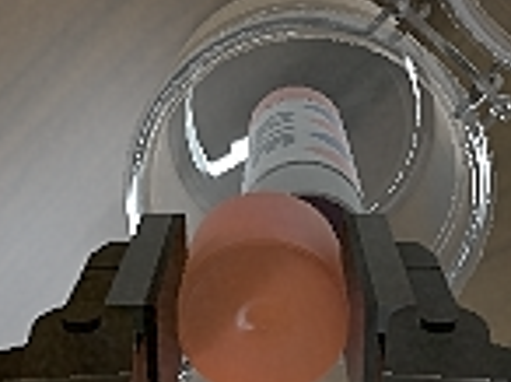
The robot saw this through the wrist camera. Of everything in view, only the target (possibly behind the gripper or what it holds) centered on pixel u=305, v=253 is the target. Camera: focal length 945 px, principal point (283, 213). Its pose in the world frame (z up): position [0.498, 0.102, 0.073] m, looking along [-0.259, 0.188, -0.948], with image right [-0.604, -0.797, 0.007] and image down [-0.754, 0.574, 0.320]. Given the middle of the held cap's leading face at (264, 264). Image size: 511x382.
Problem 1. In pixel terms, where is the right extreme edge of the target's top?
(372, 252)

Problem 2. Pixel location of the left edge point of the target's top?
(239, 255)

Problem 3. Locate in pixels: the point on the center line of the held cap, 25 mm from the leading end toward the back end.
(262, 325)

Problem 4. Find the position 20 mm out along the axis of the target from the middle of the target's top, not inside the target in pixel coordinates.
(309, 296)

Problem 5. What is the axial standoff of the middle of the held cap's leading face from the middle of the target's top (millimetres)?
11.6 mm

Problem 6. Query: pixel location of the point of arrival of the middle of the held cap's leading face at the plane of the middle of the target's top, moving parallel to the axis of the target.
(265, 241)

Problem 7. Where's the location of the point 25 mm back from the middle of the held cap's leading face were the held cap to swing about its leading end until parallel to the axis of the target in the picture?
(262, 325)

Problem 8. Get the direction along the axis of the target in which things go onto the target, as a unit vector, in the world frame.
[0.00, 0.00, -1.00]

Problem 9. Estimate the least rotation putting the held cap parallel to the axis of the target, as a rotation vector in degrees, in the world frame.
[0, 0, 0]

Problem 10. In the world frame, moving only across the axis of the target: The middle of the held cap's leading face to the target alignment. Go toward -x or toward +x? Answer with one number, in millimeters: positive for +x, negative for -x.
-6.6

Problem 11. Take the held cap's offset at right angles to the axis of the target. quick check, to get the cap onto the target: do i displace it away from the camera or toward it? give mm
away from the camera, 2.8 mm

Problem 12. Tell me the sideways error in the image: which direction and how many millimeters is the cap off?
Left, 7.5 mm

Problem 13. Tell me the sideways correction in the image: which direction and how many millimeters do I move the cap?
Right, 7.5 mm

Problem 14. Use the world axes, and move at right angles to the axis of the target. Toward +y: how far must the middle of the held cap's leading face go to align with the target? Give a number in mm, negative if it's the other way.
-4.5
